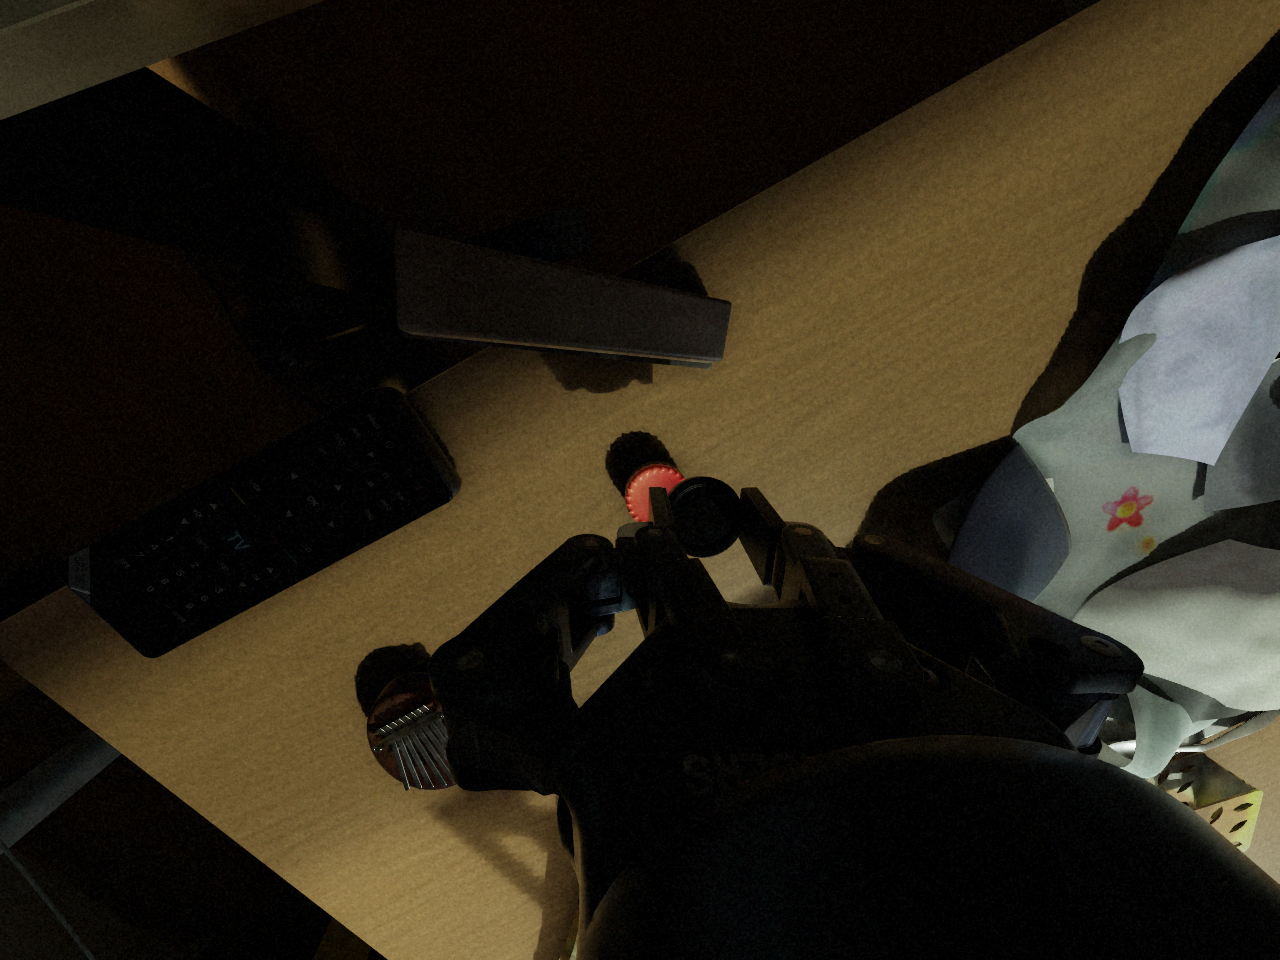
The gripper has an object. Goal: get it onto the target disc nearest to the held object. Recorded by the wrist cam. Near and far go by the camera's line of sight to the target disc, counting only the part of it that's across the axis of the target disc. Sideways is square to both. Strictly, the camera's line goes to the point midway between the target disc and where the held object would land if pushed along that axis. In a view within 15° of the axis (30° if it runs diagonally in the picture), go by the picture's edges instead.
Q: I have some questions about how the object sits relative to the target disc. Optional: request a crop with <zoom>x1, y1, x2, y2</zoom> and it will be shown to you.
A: <zoom>600, 400, 810, 610</zoom>
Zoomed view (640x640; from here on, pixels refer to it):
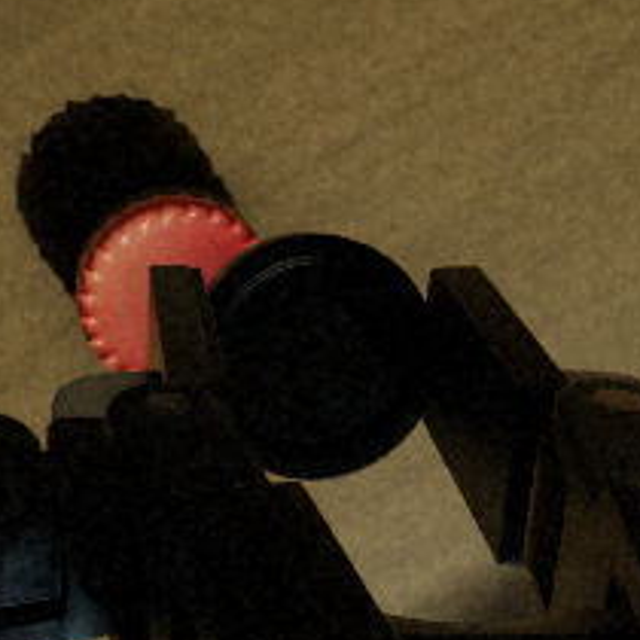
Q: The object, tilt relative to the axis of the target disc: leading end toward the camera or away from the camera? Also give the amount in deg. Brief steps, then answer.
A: If it were straight, the object would be seen about 25° from end-on
It's seen about 13° from end-on
Its rear end leans 25 - 13 = 12° toward the camera, so its leading end points away from the camera
=> Away, 12 degrees
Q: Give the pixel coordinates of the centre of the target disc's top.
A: [178, 300]
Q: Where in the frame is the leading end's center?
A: [306, 351]
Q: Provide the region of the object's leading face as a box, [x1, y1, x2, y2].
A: [186, 231, 424, 469]
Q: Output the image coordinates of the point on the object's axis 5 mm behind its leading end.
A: [313, 356]
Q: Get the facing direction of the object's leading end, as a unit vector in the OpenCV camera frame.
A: [-0.04, -0.06, 1.00]
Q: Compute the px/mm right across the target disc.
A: 6.3
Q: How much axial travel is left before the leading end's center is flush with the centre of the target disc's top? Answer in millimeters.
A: 34.2 mm
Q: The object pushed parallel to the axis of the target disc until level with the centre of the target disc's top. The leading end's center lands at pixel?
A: [255, 272]
